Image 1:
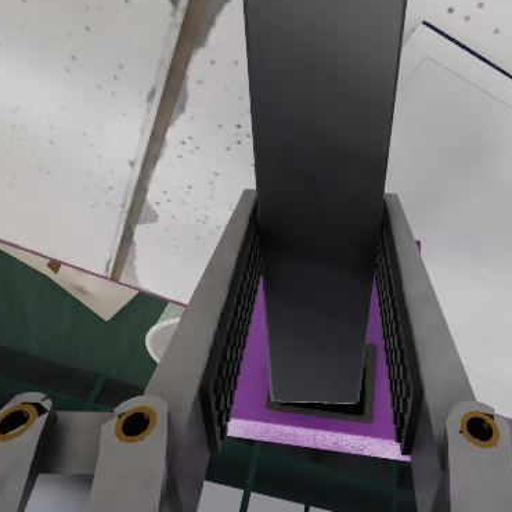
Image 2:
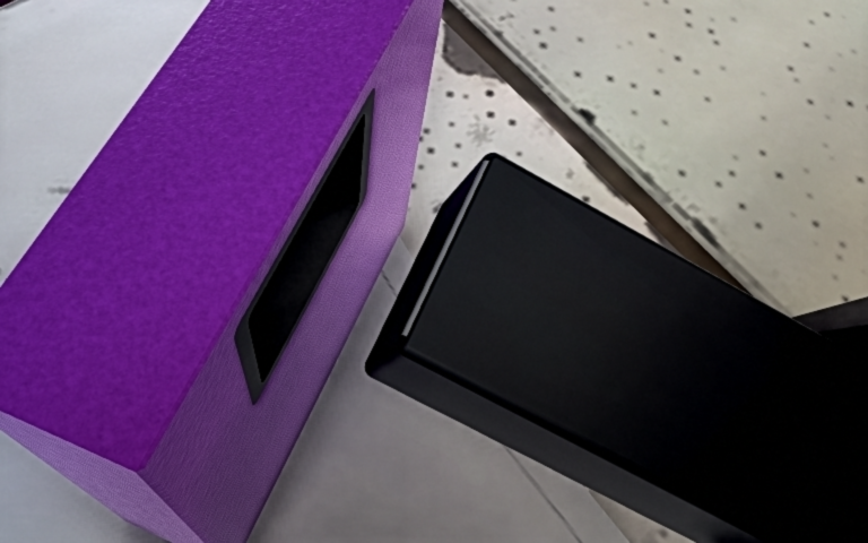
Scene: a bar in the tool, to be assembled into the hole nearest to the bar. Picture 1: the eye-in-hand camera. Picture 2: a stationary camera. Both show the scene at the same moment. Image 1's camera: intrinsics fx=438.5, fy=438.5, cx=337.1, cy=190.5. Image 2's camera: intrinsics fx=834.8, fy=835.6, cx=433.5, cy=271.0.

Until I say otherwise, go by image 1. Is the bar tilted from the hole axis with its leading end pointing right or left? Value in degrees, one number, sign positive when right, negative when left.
-1.4
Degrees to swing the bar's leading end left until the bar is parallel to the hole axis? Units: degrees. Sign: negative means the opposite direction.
-1.4
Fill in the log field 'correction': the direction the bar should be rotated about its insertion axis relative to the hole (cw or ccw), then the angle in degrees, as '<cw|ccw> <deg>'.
cw 5.9
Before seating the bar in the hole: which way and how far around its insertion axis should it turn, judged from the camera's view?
clockwise 5.9°
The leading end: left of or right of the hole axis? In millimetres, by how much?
Left, 3.4 mm
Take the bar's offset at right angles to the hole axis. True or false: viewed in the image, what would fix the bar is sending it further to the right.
True
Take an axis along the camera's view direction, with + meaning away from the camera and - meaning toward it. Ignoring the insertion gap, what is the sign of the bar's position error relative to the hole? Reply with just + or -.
-
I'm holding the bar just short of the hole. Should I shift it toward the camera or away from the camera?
I should shift it away from the camera.
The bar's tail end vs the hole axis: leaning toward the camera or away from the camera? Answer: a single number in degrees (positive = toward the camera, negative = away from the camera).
-12.5
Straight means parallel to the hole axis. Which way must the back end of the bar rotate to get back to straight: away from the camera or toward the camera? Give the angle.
Toward the camera, 12.5°
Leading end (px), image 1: (316, 374)
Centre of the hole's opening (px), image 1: (324, 375)
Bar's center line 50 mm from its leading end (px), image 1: (318, 289)
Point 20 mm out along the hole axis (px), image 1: (324, 356)
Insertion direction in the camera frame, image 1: [-0.03, 0.70, 0.72]
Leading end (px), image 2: (421, 264)
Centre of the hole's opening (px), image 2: (312, 252)
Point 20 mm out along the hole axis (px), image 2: (422, 299)
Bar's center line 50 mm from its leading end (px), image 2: (684, 404)
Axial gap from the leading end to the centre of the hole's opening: 18.2 mm
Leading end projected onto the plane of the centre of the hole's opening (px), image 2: (317, 220)
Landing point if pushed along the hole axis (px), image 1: (316, 390)
